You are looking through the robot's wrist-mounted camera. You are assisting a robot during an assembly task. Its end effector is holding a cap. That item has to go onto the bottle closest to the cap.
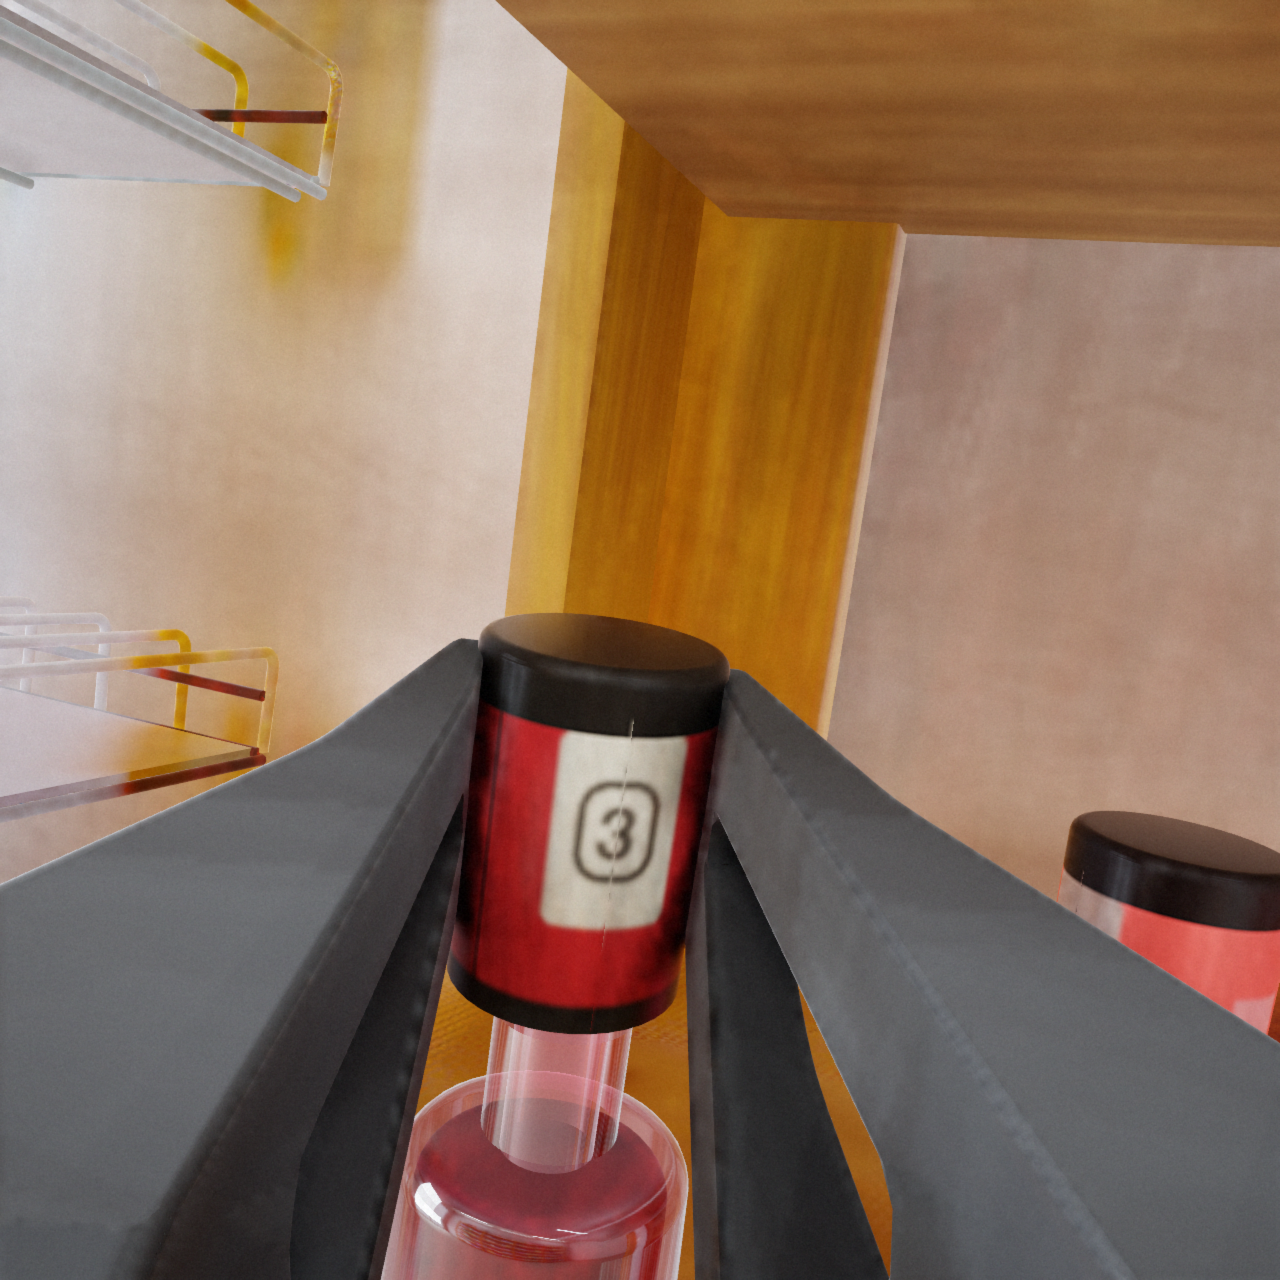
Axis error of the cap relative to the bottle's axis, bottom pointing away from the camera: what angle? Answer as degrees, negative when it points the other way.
5
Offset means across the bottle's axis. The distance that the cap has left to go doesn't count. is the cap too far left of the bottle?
yes
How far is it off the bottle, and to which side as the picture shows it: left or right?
0.6 mm to the left
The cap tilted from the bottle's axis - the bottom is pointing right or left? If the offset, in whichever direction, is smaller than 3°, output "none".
none
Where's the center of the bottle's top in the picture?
[564, 1010]
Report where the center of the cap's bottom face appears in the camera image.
[563, 969]
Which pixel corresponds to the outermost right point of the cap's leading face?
[678, 983]
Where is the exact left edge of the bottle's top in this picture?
[494, 1001]
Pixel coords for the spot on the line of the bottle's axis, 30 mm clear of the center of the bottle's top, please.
[606, 697]
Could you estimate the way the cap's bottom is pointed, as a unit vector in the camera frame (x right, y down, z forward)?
[-0.13, 0.97, 0.21]
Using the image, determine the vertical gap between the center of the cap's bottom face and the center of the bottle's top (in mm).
3.9
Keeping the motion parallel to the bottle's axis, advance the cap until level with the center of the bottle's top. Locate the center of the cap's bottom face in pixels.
[558, 1009]
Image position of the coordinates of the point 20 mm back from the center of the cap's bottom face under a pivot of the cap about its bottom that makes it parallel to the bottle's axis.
[591, 761]
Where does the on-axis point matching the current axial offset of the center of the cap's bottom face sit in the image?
[570, 970]
